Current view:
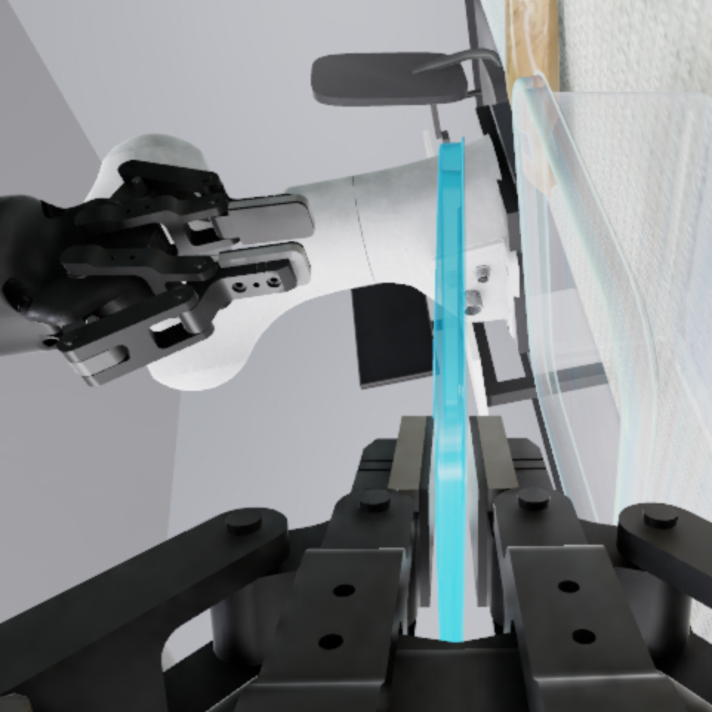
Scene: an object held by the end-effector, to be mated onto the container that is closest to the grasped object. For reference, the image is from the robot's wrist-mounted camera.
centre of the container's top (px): (560, 370)
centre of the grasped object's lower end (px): (463, 418)
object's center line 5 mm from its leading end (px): (446, 418)
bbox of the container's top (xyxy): [512, 83, 624, 618]
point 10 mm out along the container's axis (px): (527, 376)
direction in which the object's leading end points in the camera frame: [1.00, 0.00, 0.04]
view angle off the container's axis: 82°
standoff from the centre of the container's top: 30.6 mm
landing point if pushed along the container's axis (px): (561, 399)
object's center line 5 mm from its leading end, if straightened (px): (446, 421)

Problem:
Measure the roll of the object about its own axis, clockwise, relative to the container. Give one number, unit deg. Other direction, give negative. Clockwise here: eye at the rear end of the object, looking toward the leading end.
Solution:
-2

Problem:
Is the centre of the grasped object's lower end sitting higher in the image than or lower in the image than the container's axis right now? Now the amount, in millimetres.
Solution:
lower, 8.4 mm

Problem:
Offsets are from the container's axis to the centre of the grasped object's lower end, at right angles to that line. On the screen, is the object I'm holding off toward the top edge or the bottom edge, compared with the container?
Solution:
bottom

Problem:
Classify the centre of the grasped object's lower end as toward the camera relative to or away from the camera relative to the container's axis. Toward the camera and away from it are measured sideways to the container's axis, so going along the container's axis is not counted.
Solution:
away

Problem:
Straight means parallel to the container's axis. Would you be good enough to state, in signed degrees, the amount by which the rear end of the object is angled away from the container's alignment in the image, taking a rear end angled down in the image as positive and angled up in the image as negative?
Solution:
-11°

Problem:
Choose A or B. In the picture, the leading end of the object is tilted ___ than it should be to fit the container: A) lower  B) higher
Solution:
A
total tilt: 11°
